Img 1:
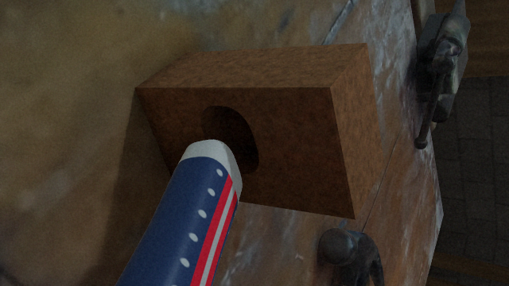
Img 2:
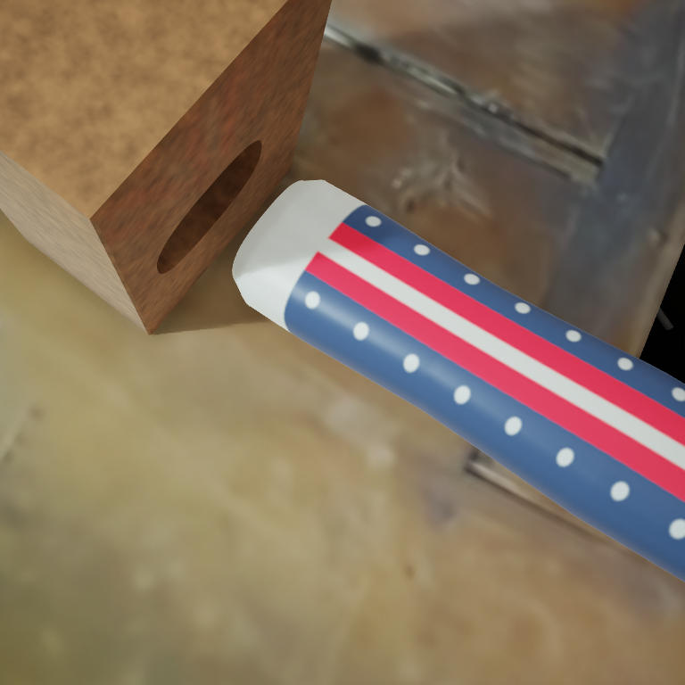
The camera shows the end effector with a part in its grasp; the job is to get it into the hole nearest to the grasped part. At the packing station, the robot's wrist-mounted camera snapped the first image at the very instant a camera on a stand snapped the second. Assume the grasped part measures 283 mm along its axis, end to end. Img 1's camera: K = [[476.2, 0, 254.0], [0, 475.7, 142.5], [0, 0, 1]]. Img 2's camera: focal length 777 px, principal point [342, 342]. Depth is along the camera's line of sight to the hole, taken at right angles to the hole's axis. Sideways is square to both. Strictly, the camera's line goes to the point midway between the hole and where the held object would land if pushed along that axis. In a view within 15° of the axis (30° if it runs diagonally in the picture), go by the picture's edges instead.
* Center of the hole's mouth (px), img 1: [229, 141]
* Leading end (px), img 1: [216, 164]
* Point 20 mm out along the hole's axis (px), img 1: [203, 167]
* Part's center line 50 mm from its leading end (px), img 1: [181, 249]
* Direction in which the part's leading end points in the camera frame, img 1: [0.17, -0.53, 0.83]
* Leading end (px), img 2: [268, 232]
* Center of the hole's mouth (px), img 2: [210, 208]
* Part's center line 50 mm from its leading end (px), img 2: [465, 353]
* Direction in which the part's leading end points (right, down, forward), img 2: [-0.80, -0.52, 0.31]
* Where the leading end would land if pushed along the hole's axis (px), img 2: [221, 195]
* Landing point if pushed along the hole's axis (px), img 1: [232, 148]
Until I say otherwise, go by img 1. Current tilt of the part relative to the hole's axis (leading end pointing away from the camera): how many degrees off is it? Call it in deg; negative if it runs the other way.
15.7
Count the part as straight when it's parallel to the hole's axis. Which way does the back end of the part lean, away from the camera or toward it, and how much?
Toward the camera, 15.7 degrees.
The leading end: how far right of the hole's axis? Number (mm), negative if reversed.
3.1
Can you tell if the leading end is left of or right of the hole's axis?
Right
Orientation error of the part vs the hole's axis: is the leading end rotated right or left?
Left
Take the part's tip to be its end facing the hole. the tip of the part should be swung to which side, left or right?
right
